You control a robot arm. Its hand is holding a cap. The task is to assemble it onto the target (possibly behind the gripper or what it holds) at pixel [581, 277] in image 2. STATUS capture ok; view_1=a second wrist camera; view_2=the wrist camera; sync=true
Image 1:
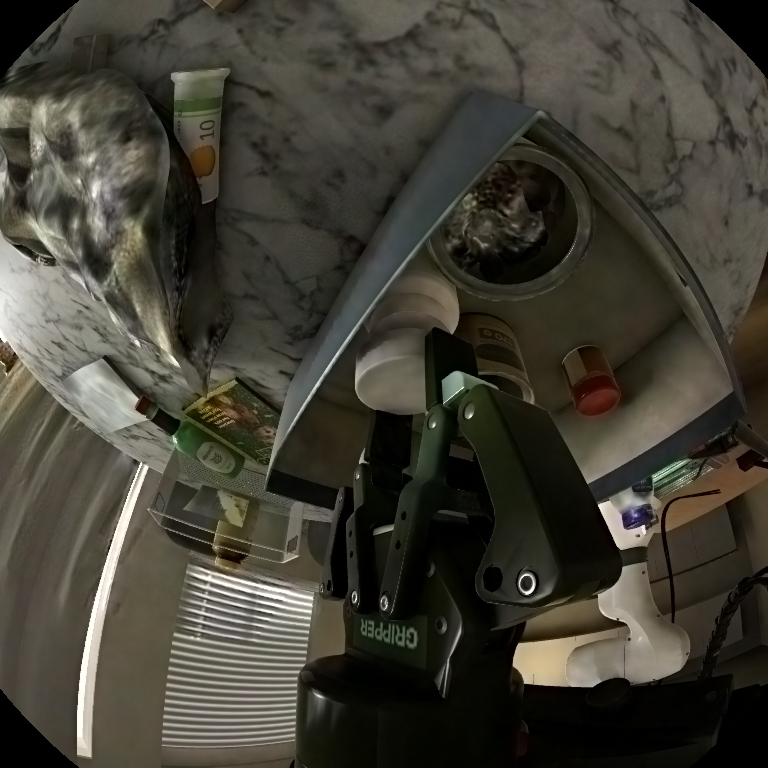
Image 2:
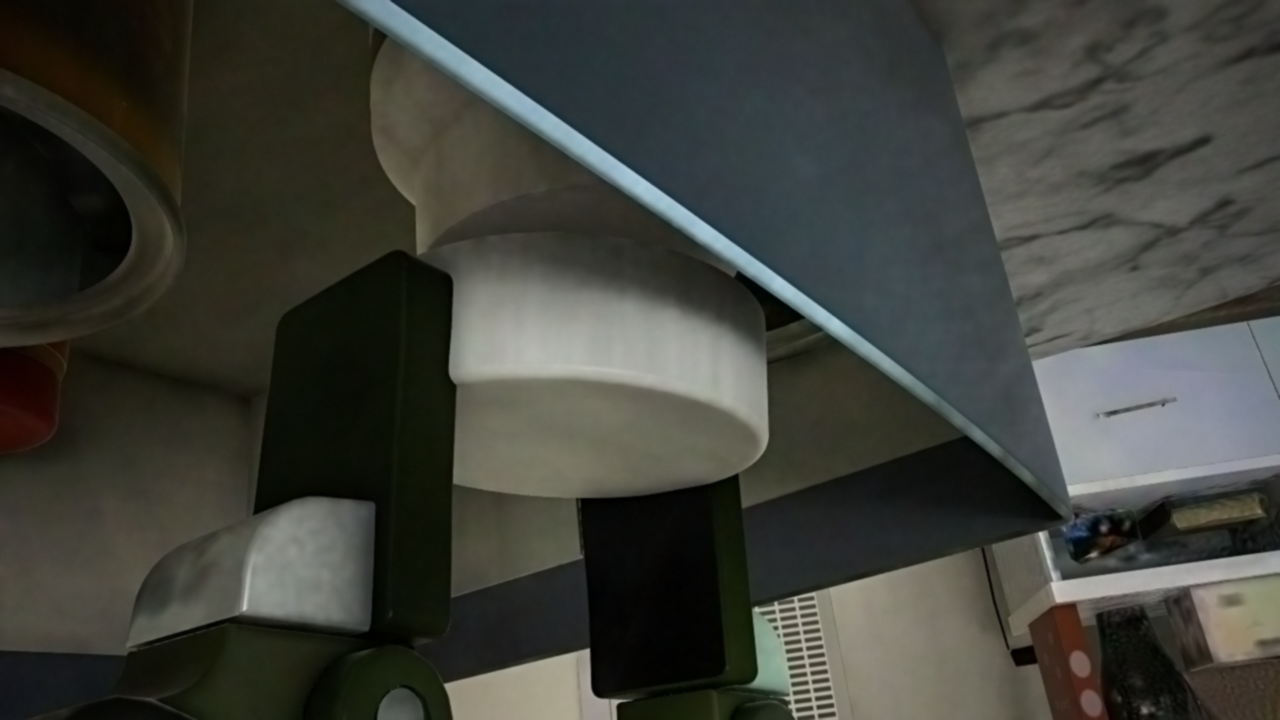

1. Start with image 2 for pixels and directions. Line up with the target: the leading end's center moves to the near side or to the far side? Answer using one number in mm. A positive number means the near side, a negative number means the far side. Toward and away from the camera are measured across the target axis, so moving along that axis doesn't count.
-2.8

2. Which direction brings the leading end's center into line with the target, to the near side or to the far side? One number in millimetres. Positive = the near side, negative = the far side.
-2.8

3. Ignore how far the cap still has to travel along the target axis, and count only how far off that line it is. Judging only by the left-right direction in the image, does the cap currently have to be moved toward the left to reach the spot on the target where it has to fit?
No

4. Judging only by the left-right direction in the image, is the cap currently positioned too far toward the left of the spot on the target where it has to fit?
Yes

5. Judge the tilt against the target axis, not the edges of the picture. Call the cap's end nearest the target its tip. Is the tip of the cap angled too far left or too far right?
Too far right

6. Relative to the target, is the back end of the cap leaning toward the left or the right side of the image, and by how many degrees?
Toward the left side, 7 degrees

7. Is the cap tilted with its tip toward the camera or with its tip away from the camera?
It's tilted 2° with its tip toward the camera.

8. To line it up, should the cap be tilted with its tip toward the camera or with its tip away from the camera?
Tilt it 2° with its tip away from the camera.
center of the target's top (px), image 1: (410, 345)
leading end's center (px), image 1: (406, 362)
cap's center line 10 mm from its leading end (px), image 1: (407, 379)
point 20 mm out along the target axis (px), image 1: (409, 377)
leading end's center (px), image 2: (570, 326)
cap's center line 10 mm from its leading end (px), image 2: (566, 403)
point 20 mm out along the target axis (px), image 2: (596, 422)
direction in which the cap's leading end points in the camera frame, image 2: [0.02, -0.93, 0.38]
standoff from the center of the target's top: 8.2 mm
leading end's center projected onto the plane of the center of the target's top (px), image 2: (564, 267)
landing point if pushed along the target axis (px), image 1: (406, 349)

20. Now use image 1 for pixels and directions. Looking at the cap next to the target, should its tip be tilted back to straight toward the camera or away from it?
Its tip should be tilted back away from the camera.
